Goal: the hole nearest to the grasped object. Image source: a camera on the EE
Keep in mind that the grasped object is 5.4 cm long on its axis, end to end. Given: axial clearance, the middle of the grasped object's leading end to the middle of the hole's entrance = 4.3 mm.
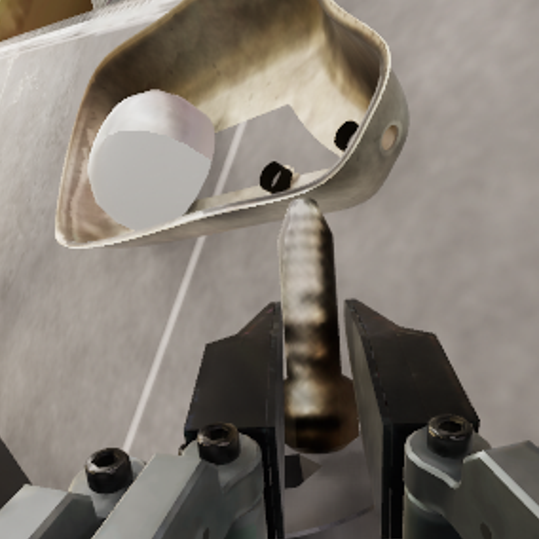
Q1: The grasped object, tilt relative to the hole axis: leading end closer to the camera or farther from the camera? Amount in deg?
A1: closer, 5°
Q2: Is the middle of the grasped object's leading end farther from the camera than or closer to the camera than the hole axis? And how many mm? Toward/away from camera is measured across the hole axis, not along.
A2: closer, 1 mm
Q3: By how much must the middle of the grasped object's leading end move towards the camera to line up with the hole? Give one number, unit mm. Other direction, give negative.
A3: -1
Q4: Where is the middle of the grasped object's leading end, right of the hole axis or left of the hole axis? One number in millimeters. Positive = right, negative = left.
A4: 11
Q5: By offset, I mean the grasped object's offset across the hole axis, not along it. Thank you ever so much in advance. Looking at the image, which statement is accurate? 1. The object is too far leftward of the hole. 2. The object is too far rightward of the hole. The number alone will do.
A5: 2
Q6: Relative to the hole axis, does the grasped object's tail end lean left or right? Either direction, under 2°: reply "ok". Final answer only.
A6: right
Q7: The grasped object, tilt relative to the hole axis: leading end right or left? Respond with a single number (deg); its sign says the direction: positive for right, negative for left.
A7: -6
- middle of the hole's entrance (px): x=273, y=472
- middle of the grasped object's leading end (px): x=319, y=448
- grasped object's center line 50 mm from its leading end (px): x=304, y=220
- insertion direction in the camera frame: [0.17, 0.97, 0.15]
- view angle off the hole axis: 69°
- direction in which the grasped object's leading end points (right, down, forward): [0.07, 0.99, 0.07]
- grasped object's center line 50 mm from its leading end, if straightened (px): x=281, y=222
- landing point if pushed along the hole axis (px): x=322, y=467
